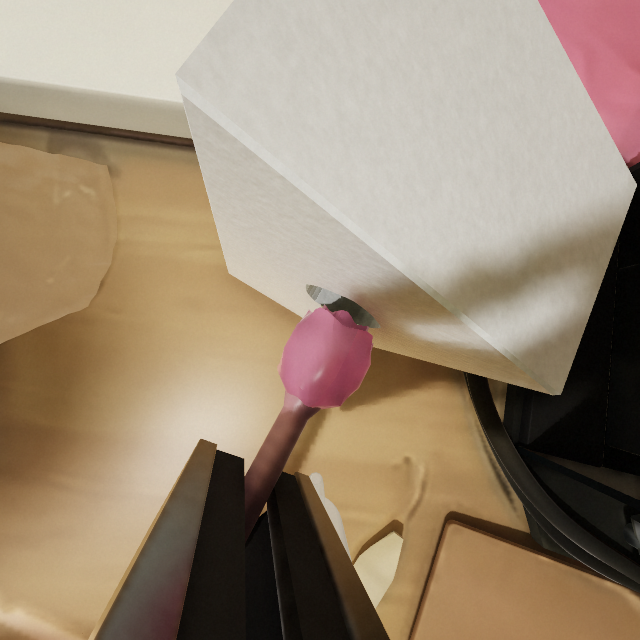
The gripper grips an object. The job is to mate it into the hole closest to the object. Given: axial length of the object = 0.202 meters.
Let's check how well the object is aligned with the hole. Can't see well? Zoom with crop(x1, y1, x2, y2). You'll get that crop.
crop(200, 240, 520, 560)
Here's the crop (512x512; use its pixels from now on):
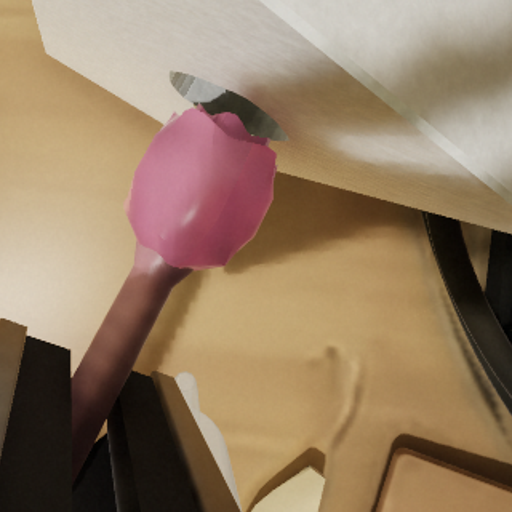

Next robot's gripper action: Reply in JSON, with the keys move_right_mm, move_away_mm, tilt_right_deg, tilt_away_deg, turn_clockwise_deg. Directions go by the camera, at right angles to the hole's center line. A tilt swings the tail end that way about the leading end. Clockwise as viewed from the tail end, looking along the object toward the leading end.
{"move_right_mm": -2.2, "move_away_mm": -0.3, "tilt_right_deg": 0, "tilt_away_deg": -1, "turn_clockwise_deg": 0}
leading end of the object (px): [233, 123]
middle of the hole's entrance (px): [225, 109]
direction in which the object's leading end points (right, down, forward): [0.47, -0.87, 0.13]
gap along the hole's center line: 1.4 mm
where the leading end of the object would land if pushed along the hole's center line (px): [237, 116]
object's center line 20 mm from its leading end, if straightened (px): [172, 238]
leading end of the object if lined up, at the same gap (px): [221, 116]
